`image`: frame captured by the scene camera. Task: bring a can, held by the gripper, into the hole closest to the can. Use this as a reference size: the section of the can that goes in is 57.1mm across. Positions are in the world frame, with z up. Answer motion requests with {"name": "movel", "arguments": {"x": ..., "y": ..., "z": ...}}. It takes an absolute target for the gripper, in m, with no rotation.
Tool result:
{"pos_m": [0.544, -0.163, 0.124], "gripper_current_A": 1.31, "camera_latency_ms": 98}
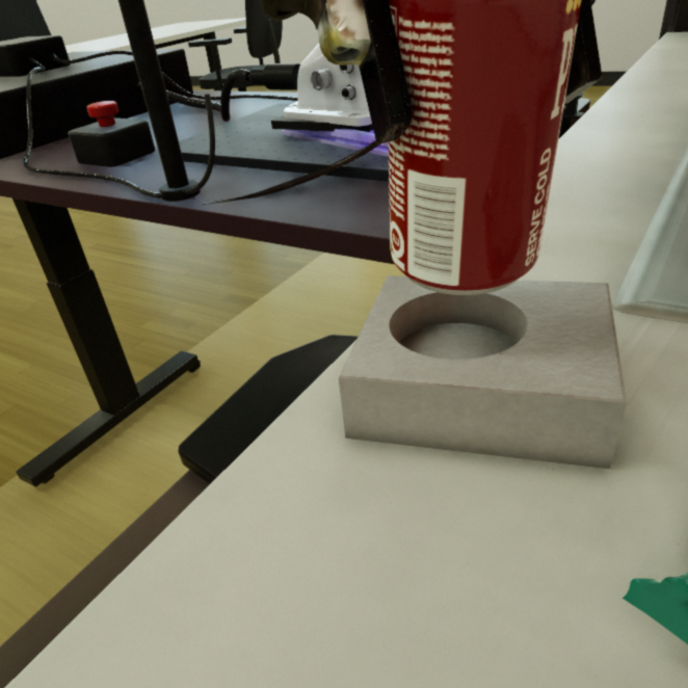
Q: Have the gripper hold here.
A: {"name": "movel", "arguments": {"x": 0.544, "y": -0.163, "z": 0.124}}
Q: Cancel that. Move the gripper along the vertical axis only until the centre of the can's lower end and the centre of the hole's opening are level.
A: {"name": "movel", "arguments": {"x": 0.544, "y": -0.163, "z": 0.095}}
